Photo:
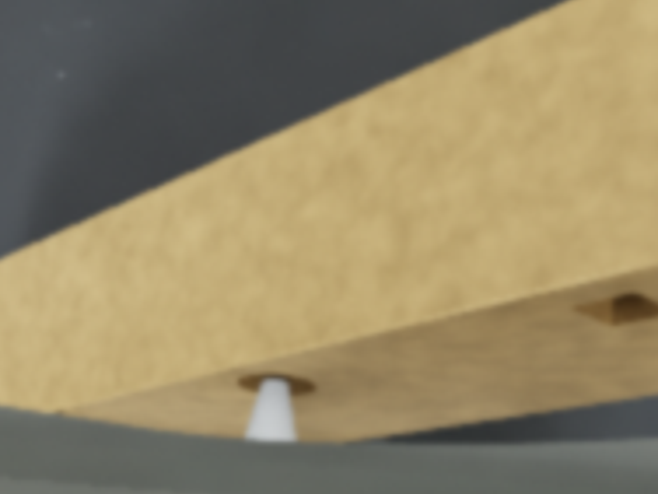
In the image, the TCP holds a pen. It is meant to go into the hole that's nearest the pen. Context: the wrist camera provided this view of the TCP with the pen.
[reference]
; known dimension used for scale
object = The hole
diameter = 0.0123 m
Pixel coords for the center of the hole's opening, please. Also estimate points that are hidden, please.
(276, 385)

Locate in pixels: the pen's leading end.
(275, 381)

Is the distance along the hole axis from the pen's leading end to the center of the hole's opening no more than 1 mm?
Yes

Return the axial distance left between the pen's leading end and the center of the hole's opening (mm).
0

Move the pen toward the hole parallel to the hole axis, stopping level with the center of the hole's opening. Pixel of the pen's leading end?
(275, 379)

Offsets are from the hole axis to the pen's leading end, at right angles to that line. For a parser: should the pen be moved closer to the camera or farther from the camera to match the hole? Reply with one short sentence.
It should be moved farther from the camera.

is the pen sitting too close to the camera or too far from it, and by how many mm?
too close to the camera, 3 mm

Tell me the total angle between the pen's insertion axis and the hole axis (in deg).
1
